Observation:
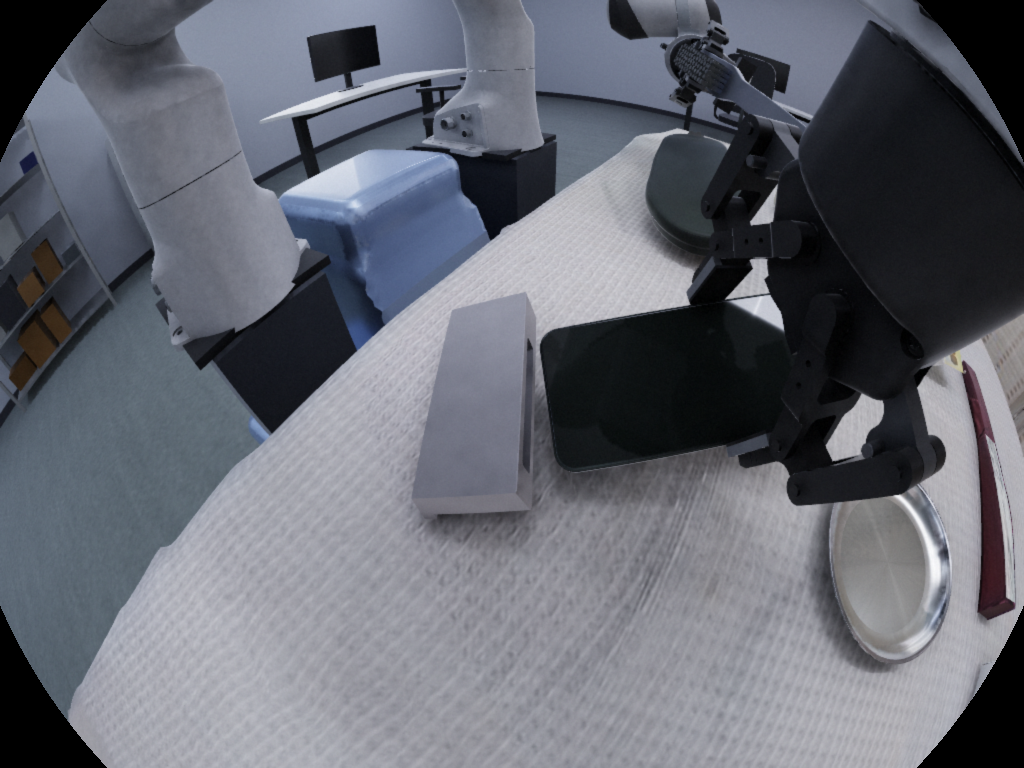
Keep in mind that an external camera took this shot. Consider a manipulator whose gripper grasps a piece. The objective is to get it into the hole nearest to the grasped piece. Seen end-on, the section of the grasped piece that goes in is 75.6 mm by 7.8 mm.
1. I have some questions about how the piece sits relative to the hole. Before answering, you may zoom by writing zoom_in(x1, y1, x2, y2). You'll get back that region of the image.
zoom_in(460, 210, 940, 690)
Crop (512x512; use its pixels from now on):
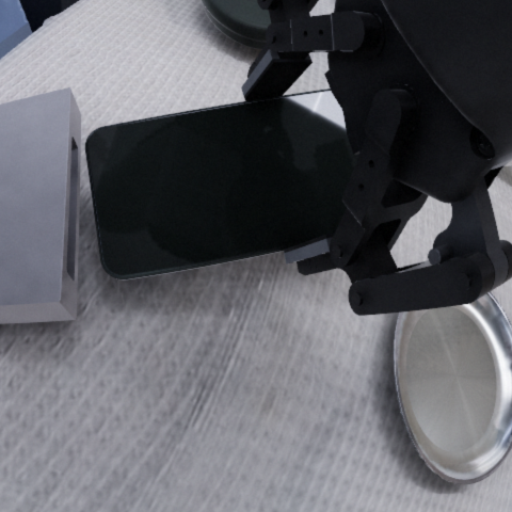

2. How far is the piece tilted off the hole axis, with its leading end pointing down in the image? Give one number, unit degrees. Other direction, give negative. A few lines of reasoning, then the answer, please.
Leading end at (93, 204)
50 mm back along its center line: (196, 186)
If it were straight, that would be at (197, 187)
The difference has a component of 0.8 px up in the image
At about 2.15 px/mm, that's 0.8 / 2.15 = 0.4 mm
Its back end leans asin(0.4 / 50) = 0° that way
Final answer: 0

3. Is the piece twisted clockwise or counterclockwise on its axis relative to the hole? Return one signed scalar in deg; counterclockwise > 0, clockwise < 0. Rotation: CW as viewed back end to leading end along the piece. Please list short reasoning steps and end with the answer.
Across its leading end, its midline runs from (84, 141) to (102, 271)
Matched to the hole, that would run from (88, 154) to (98, 264)
So it's rolled about 22° counterclockwise
Final answer: 22

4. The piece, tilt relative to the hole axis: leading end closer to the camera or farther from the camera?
Closer
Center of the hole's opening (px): (73, 201)
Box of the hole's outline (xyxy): [66, 134, 78, 282]
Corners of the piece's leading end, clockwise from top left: (83, 138), (85, 144), (103, 272), (101, 271)
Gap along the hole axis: 8.4 mm
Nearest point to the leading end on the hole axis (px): (90, 198)
